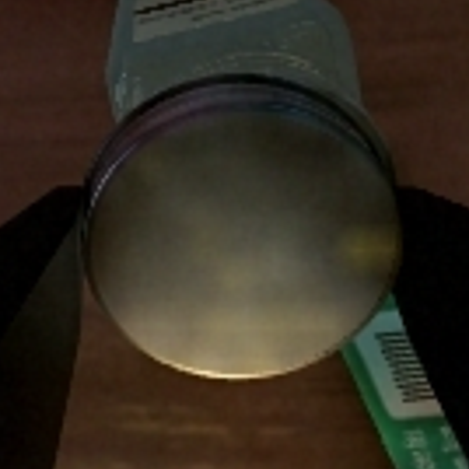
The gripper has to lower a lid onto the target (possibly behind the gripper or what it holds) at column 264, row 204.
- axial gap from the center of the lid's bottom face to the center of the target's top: 1.5 mm
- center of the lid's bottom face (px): (230, 215)
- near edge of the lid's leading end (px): (190, 77)
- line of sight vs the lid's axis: 30°
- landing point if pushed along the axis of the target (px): (229, 211)
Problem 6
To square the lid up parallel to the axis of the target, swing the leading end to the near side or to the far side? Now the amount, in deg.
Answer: 0°
